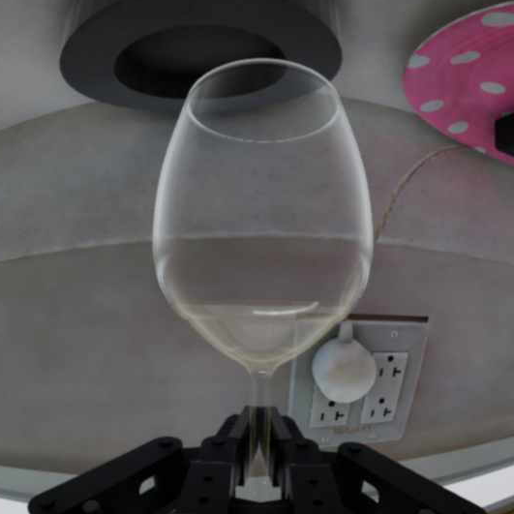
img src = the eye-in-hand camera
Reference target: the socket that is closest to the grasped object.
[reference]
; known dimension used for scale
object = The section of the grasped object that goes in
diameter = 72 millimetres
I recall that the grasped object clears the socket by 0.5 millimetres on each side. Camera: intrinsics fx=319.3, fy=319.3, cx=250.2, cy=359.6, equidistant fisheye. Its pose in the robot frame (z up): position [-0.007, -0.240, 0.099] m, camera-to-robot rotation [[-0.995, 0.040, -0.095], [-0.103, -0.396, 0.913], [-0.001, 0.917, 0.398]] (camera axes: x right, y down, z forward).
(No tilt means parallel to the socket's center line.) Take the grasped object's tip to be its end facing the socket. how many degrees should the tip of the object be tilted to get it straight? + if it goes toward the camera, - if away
+15°

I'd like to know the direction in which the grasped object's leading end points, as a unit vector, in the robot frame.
[-0.04, 0.25, -0.97]

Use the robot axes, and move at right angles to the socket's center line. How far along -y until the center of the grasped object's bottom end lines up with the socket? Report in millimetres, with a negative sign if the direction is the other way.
3.7

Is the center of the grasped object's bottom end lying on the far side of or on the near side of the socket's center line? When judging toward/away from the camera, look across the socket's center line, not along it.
Far side

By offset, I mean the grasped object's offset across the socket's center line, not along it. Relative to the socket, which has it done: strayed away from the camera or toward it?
away

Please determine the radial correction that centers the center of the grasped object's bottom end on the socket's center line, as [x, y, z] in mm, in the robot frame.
[27.2, -3.7, 0.0]

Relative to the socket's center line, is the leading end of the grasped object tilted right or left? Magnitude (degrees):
Right, 1°

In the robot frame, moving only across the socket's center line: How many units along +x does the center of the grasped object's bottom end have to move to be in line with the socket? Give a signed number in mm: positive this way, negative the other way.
27.2

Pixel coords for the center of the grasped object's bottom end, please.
(263, 107)

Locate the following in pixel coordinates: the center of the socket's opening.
(200, 69)

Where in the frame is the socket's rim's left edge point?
(117, 79)

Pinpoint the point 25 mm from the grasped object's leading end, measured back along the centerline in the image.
(263, 153)

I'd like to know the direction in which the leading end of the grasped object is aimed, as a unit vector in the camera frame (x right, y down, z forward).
[0.01, -0.99, -0.15]

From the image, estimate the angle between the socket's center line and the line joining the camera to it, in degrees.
61°

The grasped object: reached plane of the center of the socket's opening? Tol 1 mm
No

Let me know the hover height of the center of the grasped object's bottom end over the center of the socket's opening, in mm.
17.9 mm

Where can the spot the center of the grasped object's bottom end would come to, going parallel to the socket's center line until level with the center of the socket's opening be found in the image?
(263, 73)

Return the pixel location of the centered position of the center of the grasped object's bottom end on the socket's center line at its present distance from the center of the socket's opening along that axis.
(199, 103)

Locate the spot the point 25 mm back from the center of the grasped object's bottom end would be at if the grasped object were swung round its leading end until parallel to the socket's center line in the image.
(263, 158)
